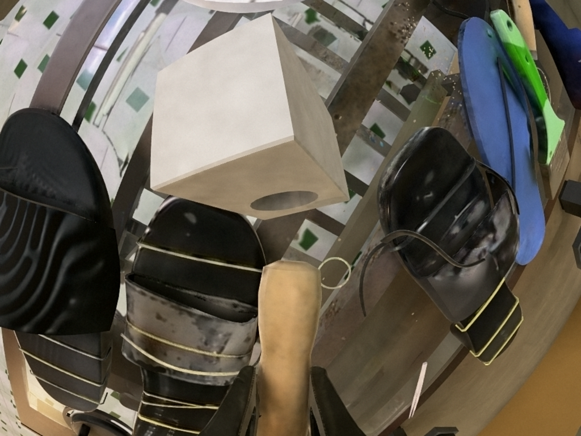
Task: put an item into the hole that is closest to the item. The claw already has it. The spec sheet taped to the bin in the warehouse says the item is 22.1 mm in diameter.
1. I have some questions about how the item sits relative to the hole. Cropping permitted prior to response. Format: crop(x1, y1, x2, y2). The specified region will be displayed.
crop(120, 86, 470, 436)
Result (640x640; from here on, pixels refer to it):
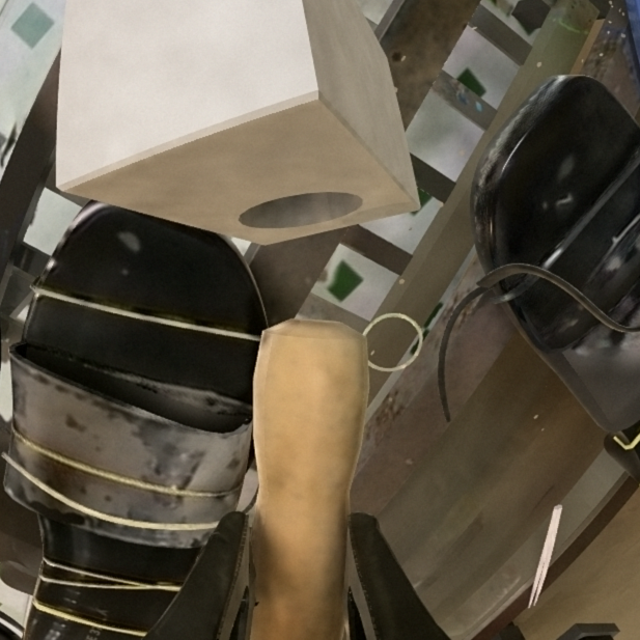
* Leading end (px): (315, 320)
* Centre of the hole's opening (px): (301, 212)
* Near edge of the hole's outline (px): (298, 194)
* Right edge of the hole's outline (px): (363, 202)
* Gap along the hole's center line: 2.06 cm
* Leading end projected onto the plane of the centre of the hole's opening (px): (300, 217)

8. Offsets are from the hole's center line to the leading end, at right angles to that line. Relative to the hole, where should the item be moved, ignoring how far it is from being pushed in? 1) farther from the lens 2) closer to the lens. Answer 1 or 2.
2

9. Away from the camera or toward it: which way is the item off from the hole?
away

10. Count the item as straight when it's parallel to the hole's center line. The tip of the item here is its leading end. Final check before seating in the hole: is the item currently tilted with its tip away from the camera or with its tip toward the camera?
It is tilted with its tip 5° toward the camera.

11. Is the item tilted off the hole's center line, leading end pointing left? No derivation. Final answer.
No
